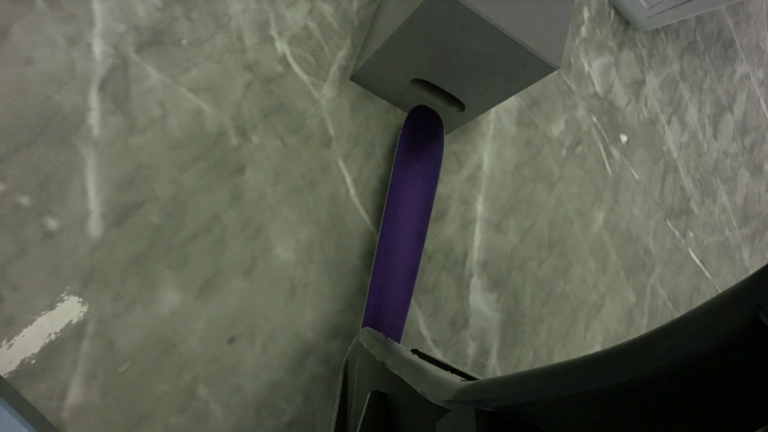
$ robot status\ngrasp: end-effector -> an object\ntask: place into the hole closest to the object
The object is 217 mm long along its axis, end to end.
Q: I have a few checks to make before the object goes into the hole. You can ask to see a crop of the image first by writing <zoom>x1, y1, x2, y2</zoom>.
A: <zoom>290, 30, 530, 270</zoom>
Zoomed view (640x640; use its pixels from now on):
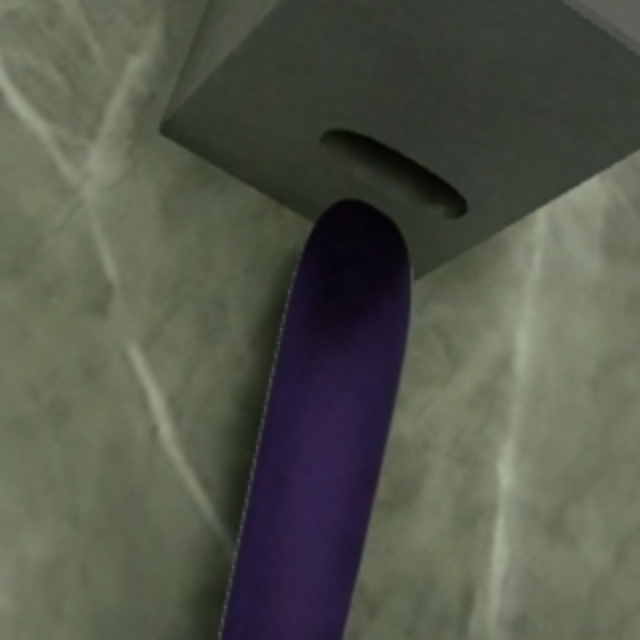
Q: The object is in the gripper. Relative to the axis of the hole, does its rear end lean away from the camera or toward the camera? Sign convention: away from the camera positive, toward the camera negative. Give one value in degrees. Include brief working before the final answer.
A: Leading end at (370, 210)
50 mm back along its center line: (297, 545)
If it were straight, that would be at (263, 552)
The difference has a component of 13.5 px toward the camera
At about 2.77 px/mm, that's 13.5 / 2.77 = 4.9 mm
Its rear end leans asin(4.9 / 50) = 6° that way, so its leading end points away from the camera
Final answer: -6
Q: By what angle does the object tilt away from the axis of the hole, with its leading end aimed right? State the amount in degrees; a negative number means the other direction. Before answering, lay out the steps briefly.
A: Leading end at (370, 210)
50 mm back along its center line: (297, 545)
If it were straight, that would be at (263, 552)
The difference has a component of 29.9 px right
At about 8.48 px/mm, that's 29.9 / 8.48 = 3.5 mm
Its rear end leans asin(3.5 / 50) = 4° that way, so its leading end points left
Final answer: -4
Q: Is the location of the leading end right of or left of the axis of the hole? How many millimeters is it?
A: left, 1.6 mm
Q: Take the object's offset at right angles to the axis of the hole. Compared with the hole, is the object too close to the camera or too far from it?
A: Too far
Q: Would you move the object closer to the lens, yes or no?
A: Yes
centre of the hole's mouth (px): (394, 175)
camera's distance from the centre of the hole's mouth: 19.0 cm
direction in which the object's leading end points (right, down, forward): [0.21, -0.87, 0.45]
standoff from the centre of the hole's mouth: 4.6 mm
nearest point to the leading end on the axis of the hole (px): (385, 203)
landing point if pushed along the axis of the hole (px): (379, 182)
